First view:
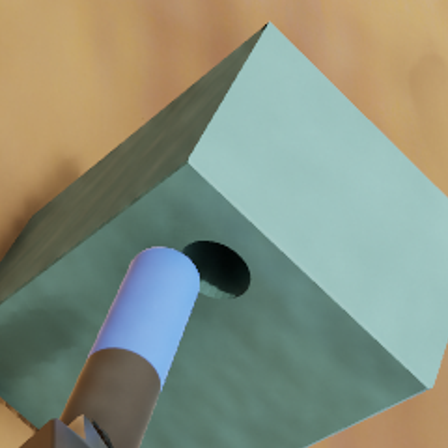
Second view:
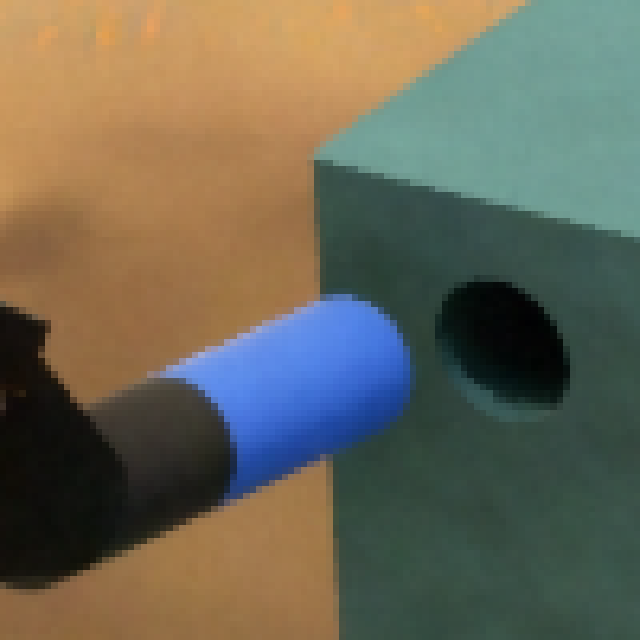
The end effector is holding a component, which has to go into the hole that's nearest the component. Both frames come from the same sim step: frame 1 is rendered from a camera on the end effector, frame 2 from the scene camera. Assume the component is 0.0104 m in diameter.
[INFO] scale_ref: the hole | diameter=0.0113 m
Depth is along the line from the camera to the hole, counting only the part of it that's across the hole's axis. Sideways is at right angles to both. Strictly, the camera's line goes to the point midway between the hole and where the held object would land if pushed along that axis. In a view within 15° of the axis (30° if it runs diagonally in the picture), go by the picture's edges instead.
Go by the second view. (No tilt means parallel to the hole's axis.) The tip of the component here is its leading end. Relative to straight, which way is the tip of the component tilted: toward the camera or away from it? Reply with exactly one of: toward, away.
away

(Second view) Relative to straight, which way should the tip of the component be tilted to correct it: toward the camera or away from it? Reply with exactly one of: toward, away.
toward

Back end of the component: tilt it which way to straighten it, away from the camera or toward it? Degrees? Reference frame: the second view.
Away from the camera, 7°

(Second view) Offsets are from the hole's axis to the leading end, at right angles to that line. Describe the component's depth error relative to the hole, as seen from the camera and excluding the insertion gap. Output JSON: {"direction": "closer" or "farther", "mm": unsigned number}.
{"direction": "farther", "mm": 4.3}

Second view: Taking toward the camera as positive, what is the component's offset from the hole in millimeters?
-4.3 mm

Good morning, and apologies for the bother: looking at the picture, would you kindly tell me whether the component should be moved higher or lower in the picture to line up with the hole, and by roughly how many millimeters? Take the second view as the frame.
Lower, by 5.4 mm

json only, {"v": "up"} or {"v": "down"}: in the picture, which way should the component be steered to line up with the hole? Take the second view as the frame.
{"v": "down"}

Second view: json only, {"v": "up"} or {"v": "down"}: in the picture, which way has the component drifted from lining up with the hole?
{"v": "up"}

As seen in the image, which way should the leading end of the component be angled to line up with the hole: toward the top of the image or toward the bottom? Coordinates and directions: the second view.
top
